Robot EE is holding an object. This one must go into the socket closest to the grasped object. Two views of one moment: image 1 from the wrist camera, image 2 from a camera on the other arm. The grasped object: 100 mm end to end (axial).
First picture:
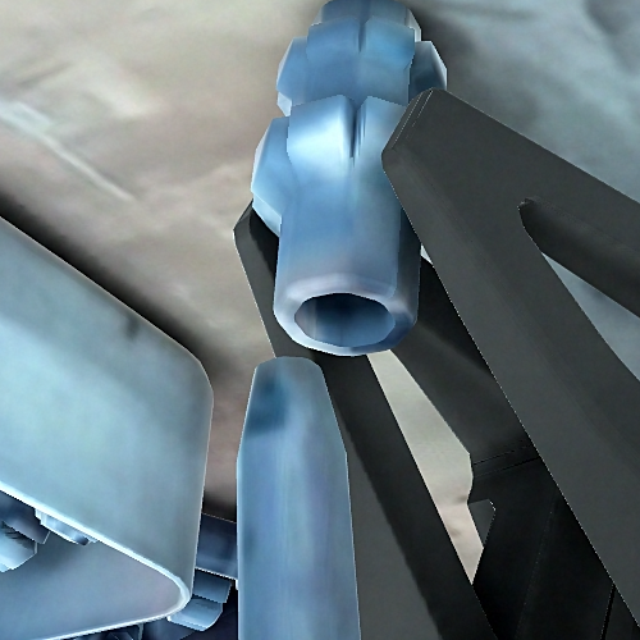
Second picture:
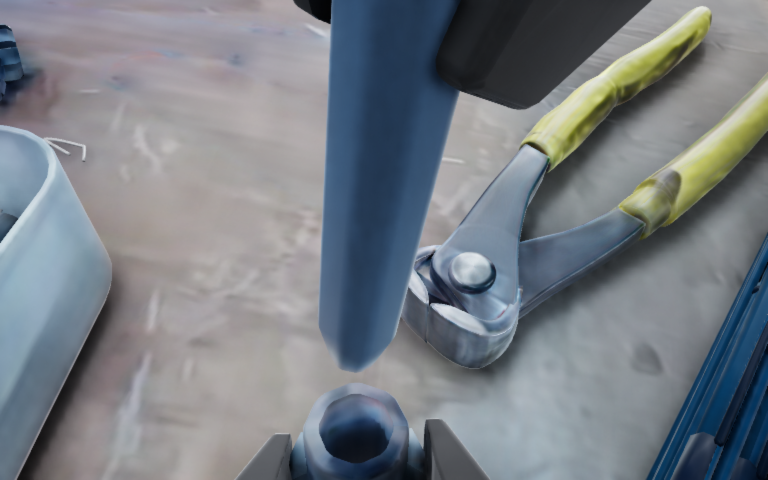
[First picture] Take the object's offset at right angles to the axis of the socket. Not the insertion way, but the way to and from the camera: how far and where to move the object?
4.4 mm farther from the camera
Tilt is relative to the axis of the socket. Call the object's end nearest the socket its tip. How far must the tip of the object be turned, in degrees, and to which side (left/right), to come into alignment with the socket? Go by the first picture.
7 degrees, right
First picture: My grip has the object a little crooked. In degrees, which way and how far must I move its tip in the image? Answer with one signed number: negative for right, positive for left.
-7°
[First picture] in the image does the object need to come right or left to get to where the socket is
right
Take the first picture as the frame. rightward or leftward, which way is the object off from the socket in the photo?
leftward
